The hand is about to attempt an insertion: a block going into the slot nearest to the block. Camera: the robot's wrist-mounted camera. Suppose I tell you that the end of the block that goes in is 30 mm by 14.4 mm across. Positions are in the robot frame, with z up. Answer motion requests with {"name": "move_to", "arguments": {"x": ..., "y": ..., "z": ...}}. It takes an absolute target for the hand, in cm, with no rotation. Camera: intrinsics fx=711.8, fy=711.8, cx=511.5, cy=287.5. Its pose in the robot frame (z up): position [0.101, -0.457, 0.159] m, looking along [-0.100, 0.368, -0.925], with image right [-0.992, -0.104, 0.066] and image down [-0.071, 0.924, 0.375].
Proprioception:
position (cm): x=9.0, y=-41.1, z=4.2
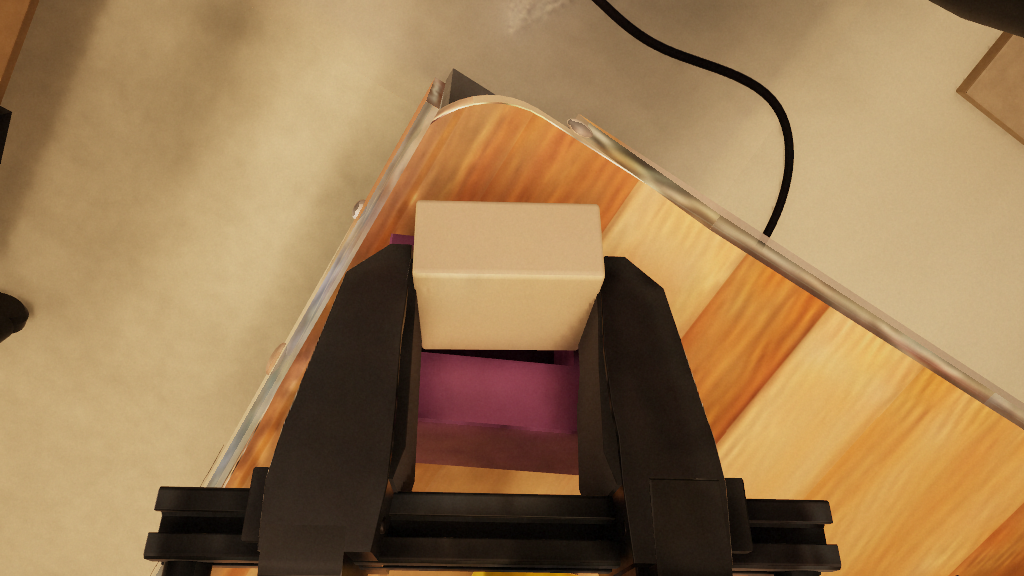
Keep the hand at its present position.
{"name": "move_to", "arguments": {"x": 9.0, "y": -41.1, "z": 4.2}}
